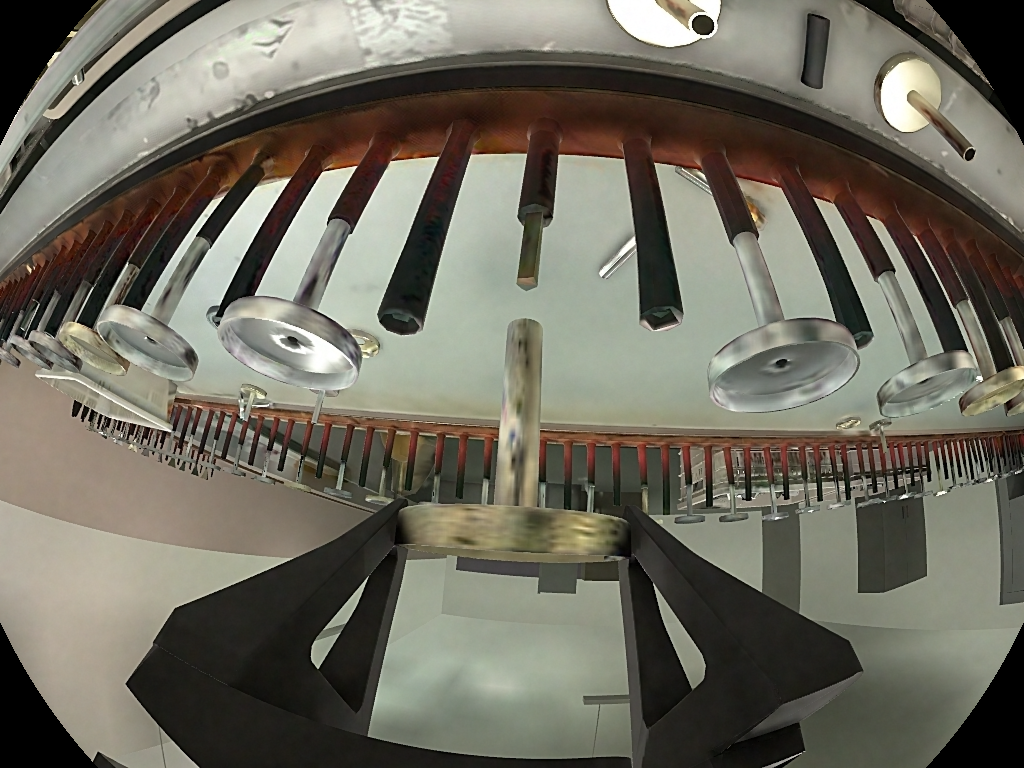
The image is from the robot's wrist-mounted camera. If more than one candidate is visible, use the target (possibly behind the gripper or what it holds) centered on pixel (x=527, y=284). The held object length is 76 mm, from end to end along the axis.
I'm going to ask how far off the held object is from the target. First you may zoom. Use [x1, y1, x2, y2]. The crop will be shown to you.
[410, 220, 610, 420]
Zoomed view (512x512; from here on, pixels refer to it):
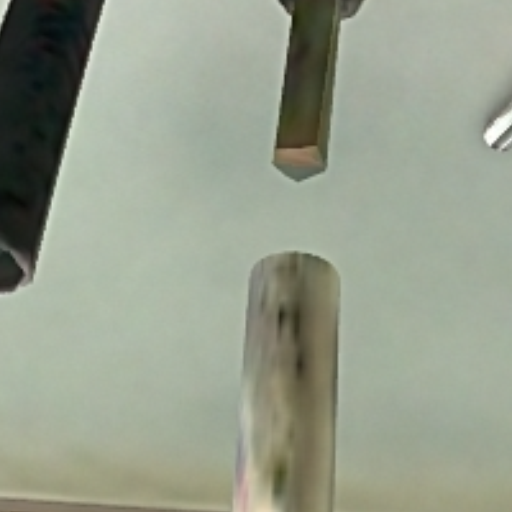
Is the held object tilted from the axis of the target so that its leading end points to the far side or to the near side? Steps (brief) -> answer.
If it were straight, the held object would be seen about 58° from end-on
It's seen about 54° from end-on
Its rear end leans 58 - 54 = 4° to the near side, so its leading end points to the far side
So: far side
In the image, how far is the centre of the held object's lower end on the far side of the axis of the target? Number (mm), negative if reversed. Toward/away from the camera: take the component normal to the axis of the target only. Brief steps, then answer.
Leading end at x=294, y=279, target at x=299, y=165
Gap along the axis ≈ 21.5 mm
Pushed straight on, it lands at x=303, y=158
Its miss has a component of 7.6 px to the near side
Scale that way ≈ 4.18 px/mm
Offset = 7.6 / 4.18 = 1.8 mm
So: -1.8
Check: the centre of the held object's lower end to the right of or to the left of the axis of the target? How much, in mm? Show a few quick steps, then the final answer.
Leading end at x=294, y=279, target at x=299, y=165
Gap along the axis ≈ 21.5 mm
Pushed straight on, it lands at x=303, y=158
Its miss has a component of 3.4 px right
Scale that way ≈ 6.7 px/mm
Offset = 3.4 / 6.7 = 0.5 mm
So: right, 0.5 mm
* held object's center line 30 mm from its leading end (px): x=284, y=478
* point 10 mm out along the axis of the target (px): x=295, y=218
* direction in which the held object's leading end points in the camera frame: [0.06, -0.88, 0.47]
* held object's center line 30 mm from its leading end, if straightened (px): x=279, y=484
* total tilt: 4°
